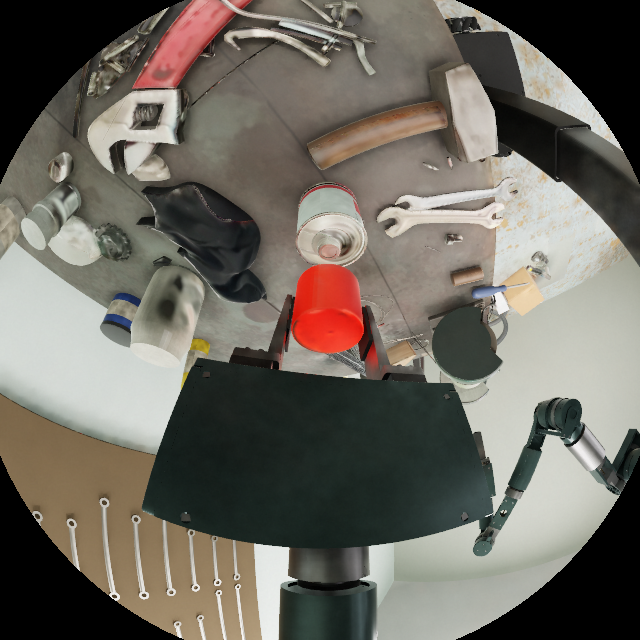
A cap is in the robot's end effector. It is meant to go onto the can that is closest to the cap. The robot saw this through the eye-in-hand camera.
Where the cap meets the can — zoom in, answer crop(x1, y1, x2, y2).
crop(210, 180, 390, 360)
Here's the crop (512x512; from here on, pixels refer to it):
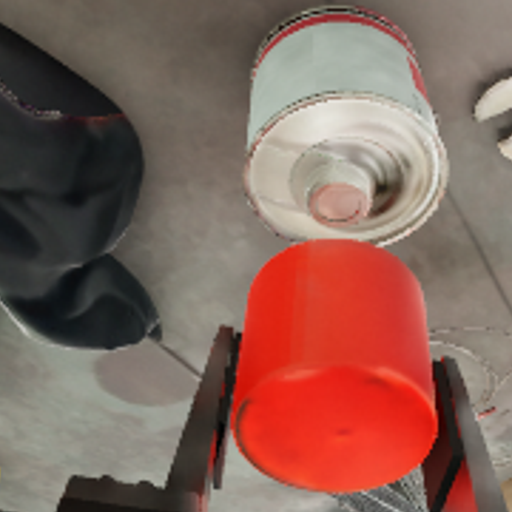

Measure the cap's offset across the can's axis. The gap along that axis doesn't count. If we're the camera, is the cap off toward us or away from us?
away from us

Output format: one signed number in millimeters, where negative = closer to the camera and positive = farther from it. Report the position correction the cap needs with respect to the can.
-15

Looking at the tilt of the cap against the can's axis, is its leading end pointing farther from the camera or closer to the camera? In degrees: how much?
9.1° farther

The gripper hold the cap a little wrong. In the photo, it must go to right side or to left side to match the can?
Right side

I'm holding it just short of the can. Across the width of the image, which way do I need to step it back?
To the right.
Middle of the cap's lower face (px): (335, 311)
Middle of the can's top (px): (338, 205)
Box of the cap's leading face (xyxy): [247, 237, 423, 373]
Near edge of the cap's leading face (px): (331, 237)
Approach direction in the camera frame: [-0.02, -0.83, 0.55]
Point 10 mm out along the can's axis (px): (340, 225)
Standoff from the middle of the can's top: 34 mm
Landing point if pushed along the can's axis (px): (331, 237)
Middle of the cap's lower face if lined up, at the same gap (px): (343, 279)
